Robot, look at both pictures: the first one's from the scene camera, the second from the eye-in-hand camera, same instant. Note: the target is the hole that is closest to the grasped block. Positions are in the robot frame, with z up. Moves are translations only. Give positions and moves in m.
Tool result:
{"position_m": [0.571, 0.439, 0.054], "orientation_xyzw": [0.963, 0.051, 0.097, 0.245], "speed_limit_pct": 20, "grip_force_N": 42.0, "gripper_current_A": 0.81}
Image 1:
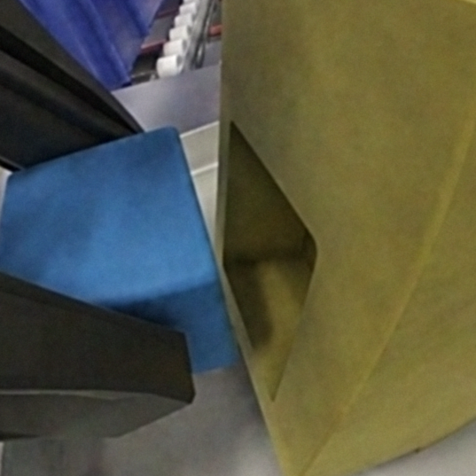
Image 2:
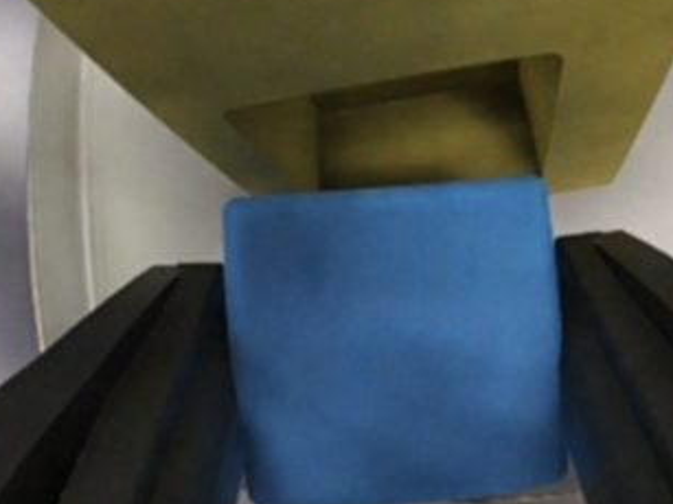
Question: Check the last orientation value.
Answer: [0.963, 0.051, 0.097, 0.245]
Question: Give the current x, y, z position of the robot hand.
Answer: [0.571, 0.439, 0.054]
